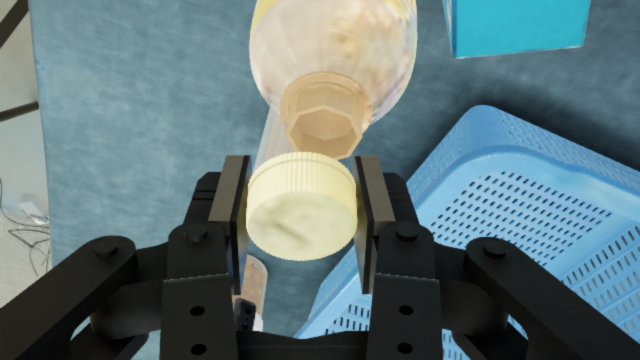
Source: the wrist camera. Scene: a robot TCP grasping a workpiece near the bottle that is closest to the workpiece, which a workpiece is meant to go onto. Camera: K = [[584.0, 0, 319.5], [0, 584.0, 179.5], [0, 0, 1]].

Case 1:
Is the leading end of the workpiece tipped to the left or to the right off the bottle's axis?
left

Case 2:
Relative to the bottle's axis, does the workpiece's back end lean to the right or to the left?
right

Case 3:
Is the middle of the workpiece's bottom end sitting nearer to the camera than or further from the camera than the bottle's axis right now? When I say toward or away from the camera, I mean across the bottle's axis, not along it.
nearer

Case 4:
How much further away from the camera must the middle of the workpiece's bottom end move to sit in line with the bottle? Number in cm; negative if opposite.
0.6
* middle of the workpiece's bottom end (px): (302, 191)
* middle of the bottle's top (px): (323, 135)
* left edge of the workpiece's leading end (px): (247, 189)
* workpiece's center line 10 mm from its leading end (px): (302, 217)
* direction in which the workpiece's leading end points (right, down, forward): [-0.03, -0.71, 0.70]
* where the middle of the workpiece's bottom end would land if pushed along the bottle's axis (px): (309, 121)
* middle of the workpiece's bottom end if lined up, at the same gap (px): (318, 205)
